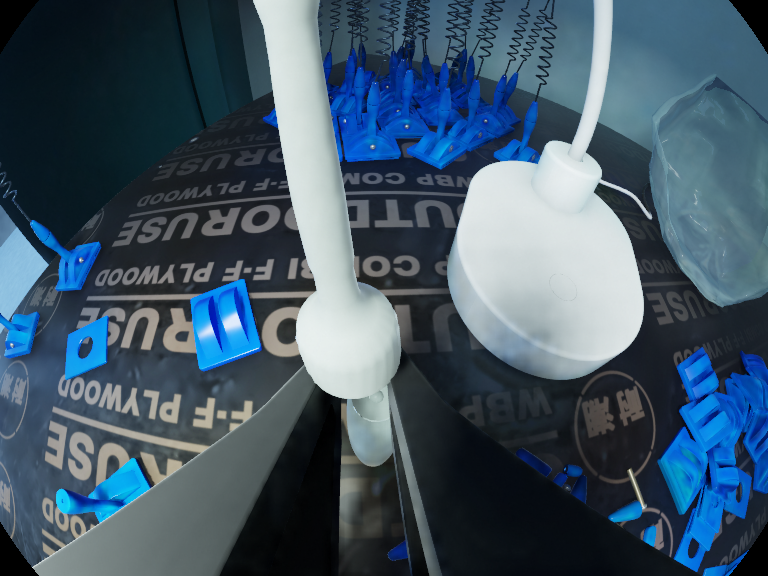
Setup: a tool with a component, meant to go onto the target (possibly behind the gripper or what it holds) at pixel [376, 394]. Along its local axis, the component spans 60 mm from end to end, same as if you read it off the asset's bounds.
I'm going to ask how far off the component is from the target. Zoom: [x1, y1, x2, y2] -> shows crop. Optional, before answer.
[250, 280, 430, 460]
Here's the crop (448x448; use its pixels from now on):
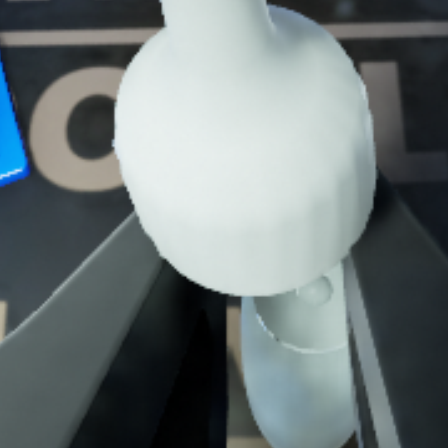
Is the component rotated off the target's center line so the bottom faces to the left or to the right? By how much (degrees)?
3° right
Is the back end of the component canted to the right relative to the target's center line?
No
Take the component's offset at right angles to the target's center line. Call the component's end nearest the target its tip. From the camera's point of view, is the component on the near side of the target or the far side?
The far side.
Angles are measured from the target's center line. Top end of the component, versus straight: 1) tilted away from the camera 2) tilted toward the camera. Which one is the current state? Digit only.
1
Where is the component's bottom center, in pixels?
(256, 185)
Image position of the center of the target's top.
(314, 286)
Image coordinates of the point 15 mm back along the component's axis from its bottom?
(229, 73)
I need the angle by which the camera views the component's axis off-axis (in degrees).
28
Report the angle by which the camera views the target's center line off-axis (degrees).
15
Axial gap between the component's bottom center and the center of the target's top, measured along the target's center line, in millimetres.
Can't tell exactly when looking along the axis: probably 18 to 29 mm. A side view would settle it.
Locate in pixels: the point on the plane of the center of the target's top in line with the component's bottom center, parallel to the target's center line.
(268, 277)
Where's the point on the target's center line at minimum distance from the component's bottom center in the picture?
(320, 198)
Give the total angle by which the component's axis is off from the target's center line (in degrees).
6
